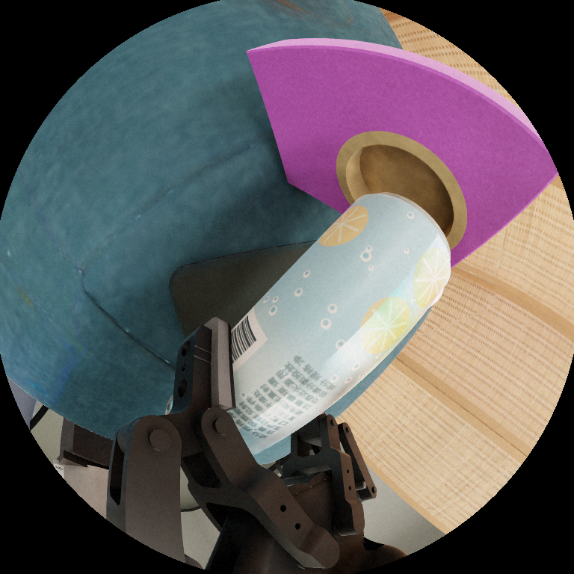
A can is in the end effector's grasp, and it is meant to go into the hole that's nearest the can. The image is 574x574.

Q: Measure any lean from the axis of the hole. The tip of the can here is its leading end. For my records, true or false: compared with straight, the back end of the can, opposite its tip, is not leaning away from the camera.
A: False
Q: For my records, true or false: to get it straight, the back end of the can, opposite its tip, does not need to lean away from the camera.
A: True
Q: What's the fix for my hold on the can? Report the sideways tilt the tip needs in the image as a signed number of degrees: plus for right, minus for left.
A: -4°
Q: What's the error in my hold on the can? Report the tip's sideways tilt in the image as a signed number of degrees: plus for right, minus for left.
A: 4°
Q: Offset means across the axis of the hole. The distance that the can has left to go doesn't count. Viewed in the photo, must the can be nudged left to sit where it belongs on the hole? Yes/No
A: Yes
